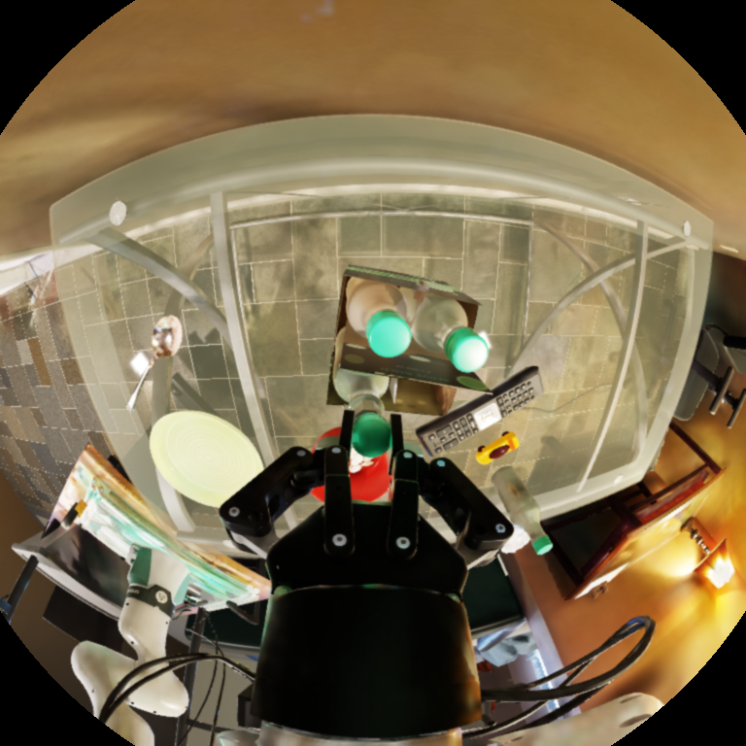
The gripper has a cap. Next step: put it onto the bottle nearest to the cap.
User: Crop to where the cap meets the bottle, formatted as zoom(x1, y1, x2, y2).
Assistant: zoom(330, 370, 430, 470)
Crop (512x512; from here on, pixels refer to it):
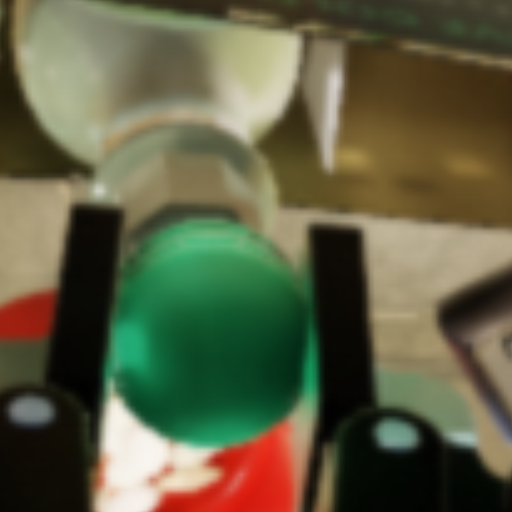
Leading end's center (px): (207, 315)
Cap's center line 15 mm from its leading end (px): (211, 349)
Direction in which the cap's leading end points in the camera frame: [-0.04, -0.09, 1.00]
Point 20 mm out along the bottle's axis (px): (203, 359)
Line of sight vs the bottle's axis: 35°
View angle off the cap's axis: 16°
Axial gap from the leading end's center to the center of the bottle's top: 5 mm
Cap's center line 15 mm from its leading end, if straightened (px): (218, 386)
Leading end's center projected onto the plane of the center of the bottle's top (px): (204, 292)

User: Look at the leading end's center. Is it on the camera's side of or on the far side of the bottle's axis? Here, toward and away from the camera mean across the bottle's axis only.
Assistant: Far side

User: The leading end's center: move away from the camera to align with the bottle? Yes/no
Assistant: No

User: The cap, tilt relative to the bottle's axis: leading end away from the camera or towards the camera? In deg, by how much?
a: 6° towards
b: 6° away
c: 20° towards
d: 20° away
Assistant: d

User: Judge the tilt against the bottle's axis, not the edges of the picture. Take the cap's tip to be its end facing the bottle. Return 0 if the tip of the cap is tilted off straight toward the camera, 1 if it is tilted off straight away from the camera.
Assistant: 1
